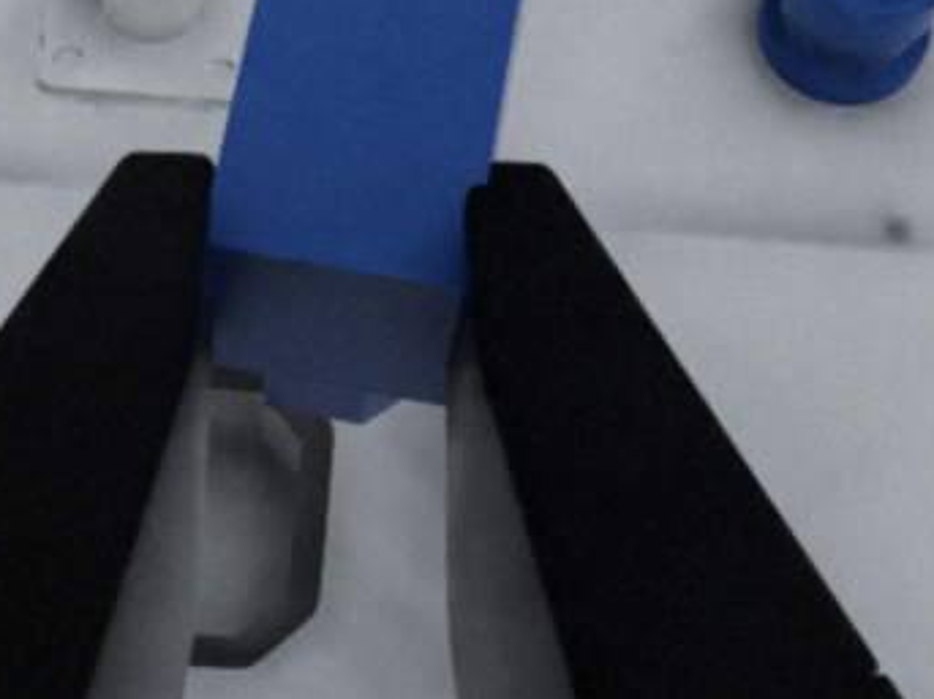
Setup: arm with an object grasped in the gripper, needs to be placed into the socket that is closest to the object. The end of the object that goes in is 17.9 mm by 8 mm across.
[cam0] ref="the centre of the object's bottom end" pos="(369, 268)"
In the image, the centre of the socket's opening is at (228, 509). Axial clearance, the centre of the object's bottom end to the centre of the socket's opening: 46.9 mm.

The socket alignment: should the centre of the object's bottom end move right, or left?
left

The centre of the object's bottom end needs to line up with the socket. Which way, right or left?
left

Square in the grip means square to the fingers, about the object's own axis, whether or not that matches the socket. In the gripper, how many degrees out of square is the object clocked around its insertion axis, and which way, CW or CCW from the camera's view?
10° CW

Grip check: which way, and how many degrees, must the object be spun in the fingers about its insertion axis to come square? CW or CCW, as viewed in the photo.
CCW 10°

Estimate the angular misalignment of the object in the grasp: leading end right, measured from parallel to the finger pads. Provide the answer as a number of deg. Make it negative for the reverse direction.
+1

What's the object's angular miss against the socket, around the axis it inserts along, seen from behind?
8 degrees clockwise

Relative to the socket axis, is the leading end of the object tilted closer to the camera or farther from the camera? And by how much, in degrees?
1° farther
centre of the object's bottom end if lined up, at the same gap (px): (195, 267)
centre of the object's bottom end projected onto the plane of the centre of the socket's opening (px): (360, 509)
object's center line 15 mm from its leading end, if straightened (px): (373, 156)
